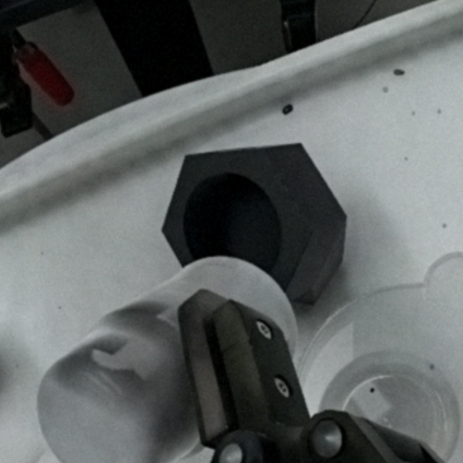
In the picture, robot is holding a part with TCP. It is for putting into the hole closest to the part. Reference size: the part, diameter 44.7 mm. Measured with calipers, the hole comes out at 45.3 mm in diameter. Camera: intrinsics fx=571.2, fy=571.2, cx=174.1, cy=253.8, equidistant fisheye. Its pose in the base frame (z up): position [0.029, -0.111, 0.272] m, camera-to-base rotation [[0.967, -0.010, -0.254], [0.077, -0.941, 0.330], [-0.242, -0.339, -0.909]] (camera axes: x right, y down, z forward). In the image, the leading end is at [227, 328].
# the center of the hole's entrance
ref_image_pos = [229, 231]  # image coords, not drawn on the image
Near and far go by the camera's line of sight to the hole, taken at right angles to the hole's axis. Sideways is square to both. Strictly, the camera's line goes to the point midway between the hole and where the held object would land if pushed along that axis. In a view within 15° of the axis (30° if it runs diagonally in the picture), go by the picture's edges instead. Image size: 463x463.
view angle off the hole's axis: 35°
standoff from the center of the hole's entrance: 48.0 mm

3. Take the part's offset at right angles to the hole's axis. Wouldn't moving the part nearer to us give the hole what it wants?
No
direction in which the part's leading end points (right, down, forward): [0.48, -0.19, 0.86]

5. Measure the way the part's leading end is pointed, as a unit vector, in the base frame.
[0.25, 0.50, -0.83]

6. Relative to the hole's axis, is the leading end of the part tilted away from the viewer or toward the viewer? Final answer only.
away
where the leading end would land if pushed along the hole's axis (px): [299, 285]

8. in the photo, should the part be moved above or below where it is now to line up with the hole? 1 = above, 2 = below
1

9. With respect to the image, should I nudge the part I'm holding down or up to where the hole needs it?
up

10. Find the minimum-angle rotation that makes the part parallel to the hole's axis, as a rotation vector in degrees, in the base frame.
[3, -9, -5]

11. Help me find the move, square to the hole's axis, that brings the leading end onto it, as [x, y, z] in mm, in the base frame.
[-26.9, 22.1, 0.0]
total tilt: 10°
